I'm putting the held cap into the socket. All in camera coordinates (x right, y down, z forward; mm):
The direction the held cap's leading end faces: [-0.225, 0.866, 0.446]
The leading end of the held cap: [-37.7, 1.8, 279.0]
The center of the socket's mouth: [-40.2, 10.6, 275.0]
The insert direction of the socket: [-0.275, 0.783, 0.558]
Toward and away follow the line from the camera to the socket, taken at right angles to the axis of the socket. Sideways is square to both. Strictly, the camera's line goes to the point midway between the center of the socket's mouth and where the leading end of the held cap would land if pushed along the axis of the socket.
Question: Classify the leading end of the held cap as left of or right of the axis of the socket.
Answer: right
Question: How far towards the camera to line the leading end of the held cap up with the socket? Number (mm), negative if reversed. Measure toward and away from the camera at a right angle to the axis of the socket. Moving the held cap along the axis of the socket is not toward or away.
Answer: +8.4
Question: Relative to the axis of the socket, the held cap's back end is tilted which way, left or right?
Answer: left
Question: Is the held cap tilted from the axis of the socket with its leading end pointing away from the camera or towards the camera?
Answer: towards
